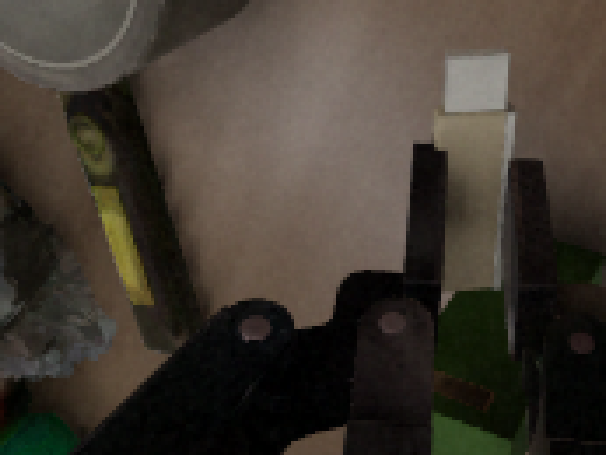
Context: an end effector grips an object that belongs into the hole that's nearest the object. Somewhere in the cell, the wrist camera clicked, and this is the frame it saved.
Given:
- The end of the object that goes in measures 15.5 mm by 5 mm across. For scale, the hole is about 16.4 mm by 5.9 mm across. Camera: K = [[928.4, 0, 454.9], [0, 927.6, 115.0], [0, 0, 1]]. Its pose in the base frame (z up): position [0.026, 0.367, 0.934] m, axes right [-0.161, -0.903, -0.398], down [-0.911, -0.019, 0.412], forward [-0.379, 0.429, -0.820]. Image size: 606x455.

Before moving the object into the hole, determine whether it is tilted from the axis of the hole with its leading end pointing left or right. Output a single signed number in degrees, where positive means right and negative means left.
1

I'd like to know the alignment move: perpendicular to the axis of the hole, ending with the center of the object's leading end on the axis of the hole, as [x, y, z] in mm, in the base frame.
[0.0, -0.2, 1.3]

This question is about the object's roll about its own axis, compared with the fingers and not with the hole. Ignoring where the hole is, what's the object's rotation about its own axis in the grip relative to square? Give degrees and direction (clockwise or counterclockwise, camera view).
12° counterclockwise

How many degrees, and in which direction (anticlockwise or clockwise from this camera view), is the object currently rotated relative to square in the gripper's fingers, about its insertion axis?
12°, anticlockwise

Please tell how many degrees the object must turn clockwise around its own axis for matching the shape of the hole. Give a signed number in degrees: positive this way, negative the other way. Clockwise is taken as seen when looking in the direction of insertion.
35

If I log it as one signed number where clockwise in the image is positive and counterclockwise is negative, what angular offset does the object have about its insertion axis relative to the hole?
-35°

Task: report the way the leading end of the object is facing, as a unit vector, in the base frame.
[-0.97, 0.23, -0.03]

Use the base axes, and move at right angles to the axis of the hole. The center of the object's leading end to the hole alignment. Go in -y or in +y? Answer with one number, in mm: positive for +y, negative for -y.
-0.2

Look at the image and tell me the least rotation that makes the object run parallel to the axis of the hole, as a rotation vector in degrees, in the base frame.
[0, 2, -1]

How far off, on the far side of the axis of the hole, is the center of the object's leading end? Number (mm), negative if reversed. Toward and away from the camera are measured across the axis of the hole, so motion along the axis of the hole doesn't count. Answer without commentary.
1.3

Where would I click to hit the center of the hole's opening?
(454, 388)

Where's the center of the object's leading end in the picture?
(464, 285)

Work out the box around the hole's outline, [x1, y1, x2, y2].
[418, 369, 490, 408]

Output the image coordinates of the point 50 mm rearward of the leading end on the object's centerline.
(475, 79)

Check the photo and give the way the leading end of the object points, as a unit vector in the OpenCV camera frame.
[-0.04, 0.87, 0.49]

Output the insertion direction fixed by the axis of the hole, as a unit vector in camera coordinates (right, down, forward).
[-0.06, 0.88, 0.47]

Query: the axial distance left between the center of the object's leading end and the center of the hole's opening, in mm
28.6 mm

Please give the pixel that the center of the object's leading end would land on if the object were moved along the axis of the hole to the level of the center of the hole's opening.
(455, 384)
